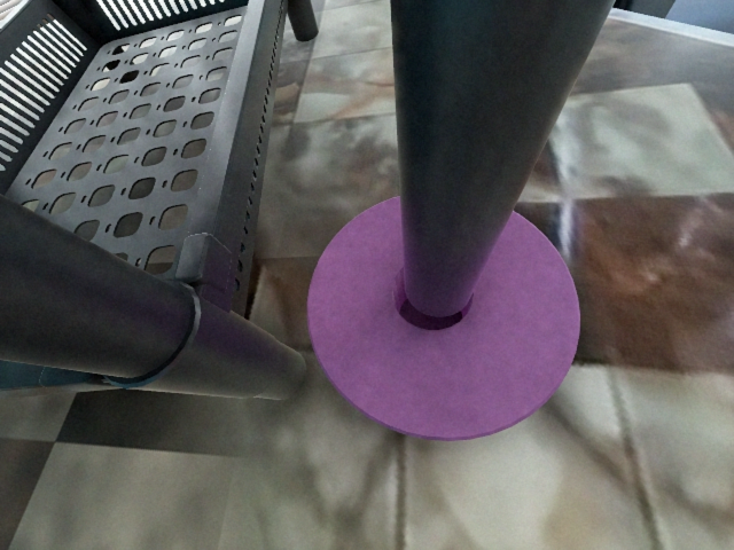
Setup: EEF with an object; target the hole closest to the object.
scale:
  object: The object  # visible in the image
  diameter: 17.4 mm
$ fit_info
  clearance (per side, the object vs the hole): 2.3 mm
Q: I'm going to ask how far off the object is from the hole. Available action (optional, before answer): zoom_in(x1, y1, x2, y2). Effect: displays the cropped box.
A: zoom_in(280, 0, 600, 320)
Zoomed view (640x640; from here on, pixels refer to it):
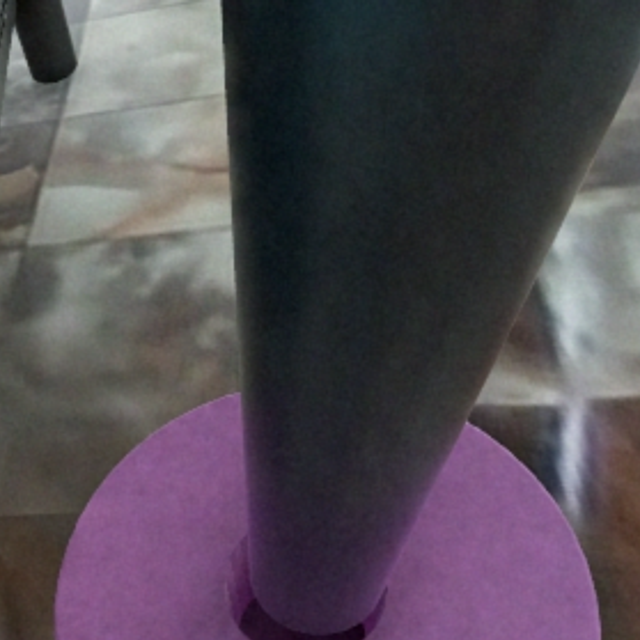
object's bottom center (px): (315, 571)
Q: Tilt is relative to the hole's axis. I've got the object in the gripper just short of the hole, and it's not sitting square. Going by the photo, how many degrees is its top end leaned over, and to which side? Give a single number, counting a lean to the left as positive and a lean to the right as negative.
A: -2°
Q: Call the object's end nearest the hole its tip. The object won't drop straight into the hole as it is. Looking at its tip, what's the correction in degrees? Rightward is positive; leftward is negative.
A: +2°
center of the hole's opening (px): (303, 582)
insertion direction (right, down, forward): [0.17, 0.44, 0.88]
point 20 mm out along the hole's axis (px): (307, 511)
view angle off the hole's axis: 23 deg
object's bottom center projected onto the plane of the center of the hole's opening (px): (314, 581)
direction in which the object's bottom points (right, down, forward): [0.13, 0.44, 0.89]
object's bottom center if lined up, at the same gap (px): (303, 573)
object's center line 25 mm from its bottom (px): (336, 465)
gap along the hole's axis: 3.2 mm
